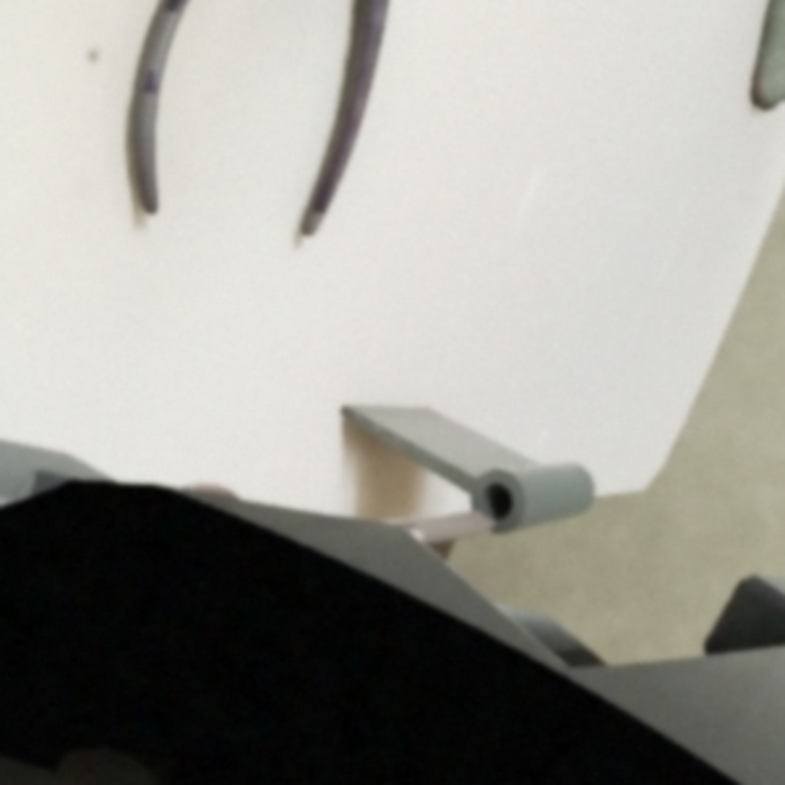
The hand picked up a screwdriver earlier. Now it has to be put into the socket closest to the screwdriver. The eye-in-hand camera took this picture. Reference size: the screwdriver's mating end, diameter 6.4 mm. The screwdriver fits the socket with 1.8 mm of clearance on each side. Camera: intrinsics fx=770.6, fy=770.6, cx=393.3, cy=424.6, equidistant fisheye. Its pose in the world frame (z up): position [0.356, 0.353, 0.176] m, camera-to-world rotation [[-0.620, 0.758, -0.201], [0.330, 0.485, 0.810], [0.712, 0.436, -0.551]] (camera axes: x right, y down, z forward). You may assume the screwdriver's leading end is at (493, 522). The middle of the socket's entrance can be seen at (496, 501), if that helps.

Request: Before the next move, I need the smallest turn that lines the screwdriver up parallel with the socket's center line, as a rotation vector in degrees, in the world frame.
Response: [0, 0, 3]
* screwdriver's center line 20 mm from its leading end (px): (455, 527)
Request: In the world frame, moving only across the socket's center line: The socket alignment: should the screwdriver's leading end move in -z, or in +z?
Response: -z
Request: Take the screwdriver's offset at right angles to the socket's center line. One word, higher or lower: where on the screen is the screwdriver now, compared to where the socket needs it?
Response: lower
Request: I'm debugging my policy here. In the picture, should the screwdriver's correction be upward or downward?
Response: Upward
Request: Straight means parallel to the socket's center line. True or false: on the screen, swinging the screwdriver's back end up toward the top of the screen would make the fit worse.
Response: True
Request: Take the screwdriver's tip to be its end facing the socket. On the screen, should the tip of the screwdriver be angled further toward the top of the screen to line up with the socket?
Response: Yes
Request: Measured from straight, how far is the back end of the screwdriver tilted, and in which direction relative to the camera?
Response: 2°, toward the camera
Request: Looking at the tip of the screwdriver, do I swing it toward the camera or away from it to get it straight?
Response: Toward
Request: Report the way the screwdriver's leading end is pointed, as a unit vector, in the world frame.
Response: [-0.49, 0.87, 0.00]
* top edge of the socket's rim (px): (493, 483)
